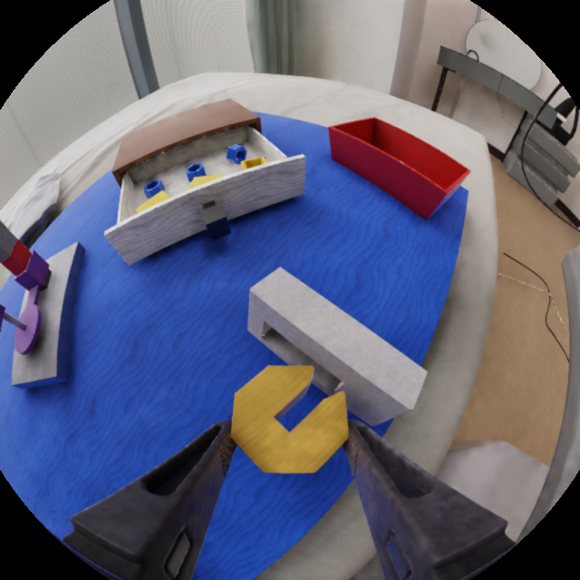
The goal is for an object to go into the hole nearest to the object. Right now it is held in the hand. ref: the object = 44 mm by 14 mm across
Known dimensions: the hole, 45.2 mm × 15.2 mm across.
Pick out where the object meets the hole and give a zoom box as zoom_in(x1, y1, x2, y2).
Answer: zoom_in(210, 220, 510, 520)
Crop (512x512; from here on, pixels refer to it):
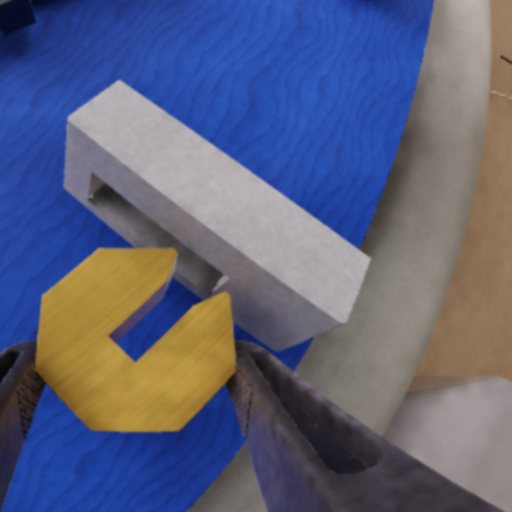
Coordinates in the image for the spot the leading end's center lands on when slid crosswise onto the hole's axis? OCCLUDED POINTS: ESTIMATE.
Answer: [144, 245]
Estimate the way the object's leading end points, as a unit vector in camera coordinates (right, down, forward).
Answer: [0.71, -0.54, 0.46]
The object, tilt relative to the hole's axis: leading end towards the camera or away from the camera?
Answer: towards
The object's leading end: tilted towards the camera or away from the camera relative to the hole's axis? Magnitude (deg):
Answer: towards, 8 deg
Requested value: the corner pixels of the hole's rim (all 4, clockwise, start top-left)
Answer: [91, 171], [229, 278], [209, 296], [87, 199]
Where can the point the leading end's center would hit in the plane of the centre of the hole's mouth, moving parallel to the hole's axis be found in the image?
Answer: [205, 271]
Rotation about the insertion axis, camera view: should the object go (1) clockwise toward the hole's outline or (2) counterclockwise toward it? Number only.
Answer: 1
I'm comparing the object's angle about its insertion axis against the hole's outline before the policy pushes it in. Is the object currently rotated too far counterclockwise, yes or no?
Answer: Yes.
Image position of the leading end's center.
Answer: [198, 280]
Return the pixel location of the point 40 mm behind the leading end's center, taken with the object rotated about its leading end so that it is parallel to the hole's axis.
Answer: [94, 403]
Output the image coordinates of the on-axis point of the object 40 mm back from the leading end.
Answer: [80, 390]
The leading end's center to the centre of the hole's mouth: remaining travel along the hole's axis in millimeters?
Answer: 3.3 mm
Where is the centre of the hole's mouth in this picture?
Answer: [151, 236]
